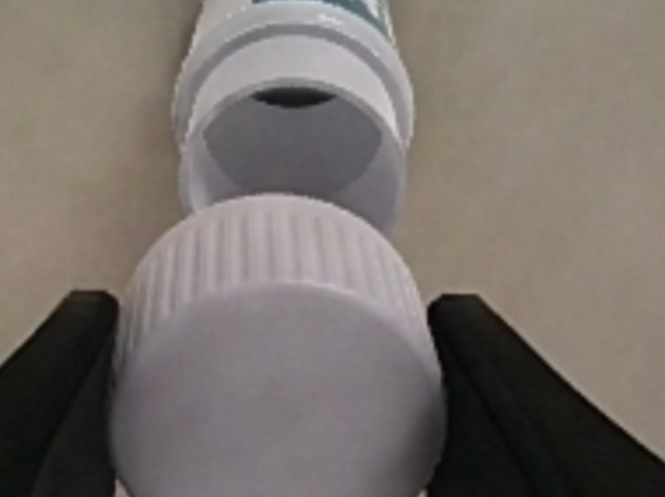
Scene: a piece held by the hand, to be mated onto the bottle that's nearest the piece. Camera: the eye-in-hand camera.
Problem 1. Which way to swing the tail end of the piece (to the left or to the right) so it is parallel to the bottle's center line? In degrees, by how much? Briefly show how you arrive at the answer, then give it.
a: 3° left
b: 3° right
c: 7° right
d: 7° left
Leading end at x=270, y=327
10 mm back along its center line: x=274, y=381
If it were straight, that would be at x=268, y=383
The difference has a component of 5.9 px to the right
At about 9.13 px/mm, that's 5.9 / 9.13 = 0.6 mm
Its tail end leans asin(0.6 / 10) = 3° that way, so its leading end points to the left
So: a
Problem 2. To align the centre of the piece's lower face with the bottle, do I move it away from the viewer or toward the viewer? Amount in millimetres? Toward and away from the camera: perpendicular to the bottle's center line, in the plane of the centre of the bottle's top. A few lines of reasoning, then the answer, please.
Leading end at x=270, y=327, bottle at x=292, y=183
Gap along the axis ≈ 19.6 mm
Pushed straight on, it lands at x=274, y=240
Its miss has a component of 57.4 px away from the viewer
Scale that way ≈ 6.53 px/mm
Offset = 57.4 / 6.53 = 8.8 mm
So: Toward, 8.8 mm
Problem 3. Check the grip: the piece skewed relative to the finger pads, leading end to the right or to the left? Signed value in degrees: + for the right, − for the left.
-2
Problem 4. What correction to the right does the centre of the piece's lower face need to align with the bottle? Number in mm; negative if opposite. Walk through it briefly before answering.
Leading end at x=270, y=327, bottle at x=292, y=183
Gap along the axis ≈ 19.6 mm
Pushed straight on, it lands at x=274, y=240
Its miss has a component of 17.0 px to the left
Scale that way ≈ 7.33 px/mm
Offset = 17.0 / 7.33 = 2.3 mm
So: 2.3
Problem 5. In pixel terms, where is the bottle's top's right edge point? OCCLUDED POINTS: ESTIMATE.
x=407, y=187
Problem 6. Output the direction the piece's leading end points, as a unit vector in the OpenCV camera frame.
[-0.04, -0.28, 0.96]
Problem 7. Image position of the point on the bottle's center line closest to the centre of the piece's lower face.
x=292, y=263
